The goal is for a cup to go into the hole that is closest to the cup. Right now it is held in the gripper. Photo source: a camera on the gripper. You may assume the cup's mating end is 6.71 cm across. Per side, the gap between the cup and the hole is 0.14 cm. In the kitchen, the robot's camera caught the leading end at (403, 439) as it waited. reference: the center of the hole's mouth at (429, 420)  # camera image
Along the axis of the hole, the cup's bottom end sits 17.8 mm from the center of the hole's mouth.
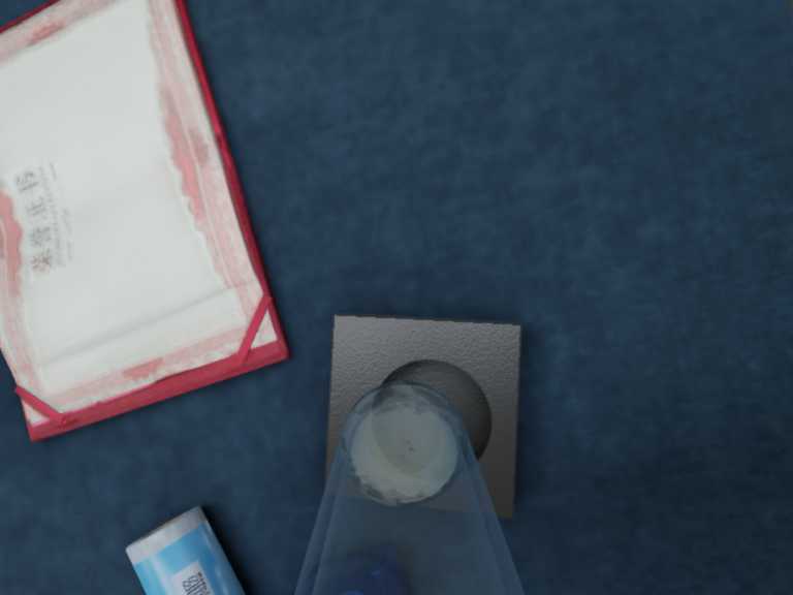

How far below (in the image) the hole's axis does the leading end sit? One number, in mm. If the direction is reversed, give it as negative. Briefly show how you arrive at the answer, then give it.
Leading end at (403, 439), hole at (429, 420)
Gap along the axis ≈ 17.8 mm
Pushed straight in, it lands at (409, 431)
Its miss has a component of 12.0 px toward the bottom of the picture
Scale that way ≈ 1.74 px/mm
Offset = 12.0 / 1.74 = 6.9 mm
=> 6.9
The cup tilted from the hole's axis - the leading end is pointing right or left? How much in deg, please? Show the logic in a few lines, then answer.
Leading end at (403, 439)
50 mm back along its center line: (405, 484)
If it were straight, that would be at (383, 468)
The difference has a component of 22.2 px right
At about 2.21 px/mm, that's 22.2 / 2.21 = 10.0 mm
Its rear end leans asin(10.0 / 50) = 12° that way, so its leading end points left
=> left, 12°
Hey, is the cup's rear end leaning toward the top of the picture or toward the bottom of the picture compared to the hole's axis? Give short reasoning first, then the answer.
Leading end at (403, 439)
50 mm back along its center line: (405, 484)
If it were straight, that would be at (383, 468)
The difference has a component of 15.4 px toward the bottom of the picture
At about 2.27 px/mm, that's 15.4 / 2.27 = 6.8 mm
Its rear end leans asin(6.8 / 50) = 8° that way, so its leading end points toward the top of the picture
=> down
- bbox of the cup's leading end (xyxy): [343, 380, 464, 496]
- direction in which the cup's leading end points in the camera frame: [0.00, -0.12, 0.99]
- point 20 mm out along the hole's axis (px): (425, 428)
